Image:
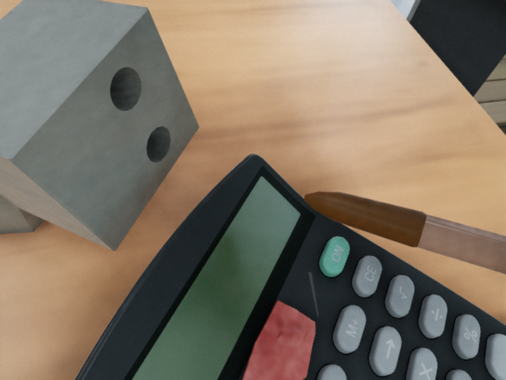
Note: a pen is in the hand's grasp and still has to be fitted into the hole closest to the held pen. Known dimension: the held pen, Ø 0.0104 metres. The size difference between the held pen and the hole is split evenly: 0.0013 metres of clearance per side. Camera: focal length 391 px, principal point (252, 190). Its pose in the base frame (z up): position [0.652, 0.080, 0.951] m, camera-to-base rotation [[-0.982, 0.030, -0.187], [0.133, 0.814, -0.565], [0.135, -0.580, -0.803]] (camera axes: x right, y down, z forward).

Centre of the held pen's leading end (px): (305, 197)
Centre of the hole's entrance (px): (159, 144)
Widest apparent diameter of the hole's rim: 37 px
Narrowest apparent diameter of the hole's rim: 23 px
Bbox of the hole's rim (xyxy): [146, 126, 170, 162]
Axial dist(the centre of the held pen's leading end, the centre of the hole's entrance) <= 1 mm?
No
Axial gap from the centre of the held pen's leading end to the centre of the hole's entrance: 54.7 mm
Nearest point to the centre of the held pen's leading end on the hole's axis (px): (304, 188)
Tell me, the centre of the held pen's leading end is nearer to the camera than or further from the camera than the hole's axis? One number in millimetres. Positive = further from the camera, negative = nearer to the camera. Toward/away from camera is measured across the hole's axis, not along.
+3.9
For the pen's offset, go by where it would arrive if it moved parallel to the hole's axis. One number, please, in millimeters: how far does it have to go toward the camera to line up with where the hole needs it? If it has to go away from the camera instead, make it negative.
+3.9 mm
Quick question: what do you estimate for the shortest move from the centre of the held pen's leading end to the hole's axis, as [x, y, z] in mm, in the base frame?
[1.3, -0.2, 4.4]
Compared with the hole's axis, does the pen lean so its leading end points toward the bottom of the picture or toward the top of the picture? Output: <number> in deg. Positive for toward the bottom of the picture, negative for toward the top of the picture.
+1
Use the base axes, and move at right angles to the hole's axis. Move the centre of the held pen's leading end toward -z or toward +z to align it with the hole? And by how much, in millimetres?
4.4 mm +z
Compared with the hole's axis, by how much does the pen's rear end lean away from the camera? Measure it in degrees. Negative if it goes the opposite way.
0
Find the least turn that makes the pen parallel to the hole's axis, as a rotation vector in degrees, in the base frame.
[0, 0, -1]
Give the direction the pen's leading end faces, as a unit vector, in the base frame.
[0.80, -0.54, -0.26]
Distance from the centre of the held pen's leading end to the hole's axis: 4.6 mm
